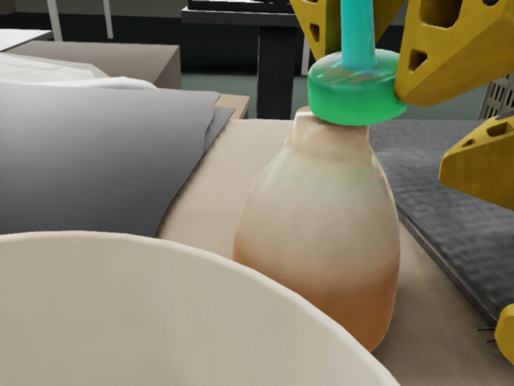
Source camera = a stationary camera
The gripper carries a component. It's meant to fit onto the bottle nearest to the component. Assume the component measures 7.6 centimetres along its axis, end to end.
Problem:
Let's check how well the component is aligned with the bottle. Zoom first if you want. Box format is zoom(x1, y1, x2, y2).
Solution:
zoom(290, 0, 480, 190)
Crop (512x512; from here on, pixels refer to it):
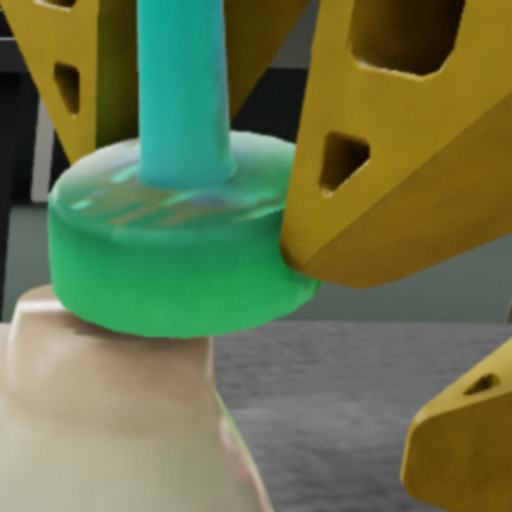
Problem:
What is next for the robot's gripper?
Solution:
Swing the component's rear end 8 degrees to the right and 11 degrees further from the camera, pivoting on its bottom. Move the component 7.9 mm to the left. Then slide it straight on.
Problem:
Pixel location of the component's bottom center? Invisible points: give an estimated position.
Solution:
[184, 276]
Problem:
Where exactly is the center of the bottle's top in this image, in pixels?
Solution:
[113, 310]
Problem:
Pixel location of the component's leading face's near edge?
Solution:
[182, 342]
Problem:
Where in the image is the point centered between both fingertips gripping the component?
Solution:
[216, 239]
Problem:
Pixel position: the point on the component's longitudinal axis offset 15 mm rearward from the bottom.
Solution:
[186, 153]
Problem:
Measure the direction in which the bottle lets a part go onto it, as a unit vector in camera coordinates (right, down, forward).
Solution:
[-0.04, 0.87, 0.48]
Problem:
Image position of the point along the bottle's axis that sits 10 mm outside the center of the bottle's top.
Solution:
[123, 230]
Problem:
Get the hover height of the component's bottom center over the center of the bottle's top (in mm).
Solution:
5.5
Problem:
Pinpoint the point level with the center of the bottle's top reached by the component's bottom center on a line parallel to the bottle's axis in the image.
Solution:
[177, 320]
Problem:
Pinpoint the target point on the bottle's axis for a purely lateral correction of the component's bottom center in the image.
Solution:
[119, 266]
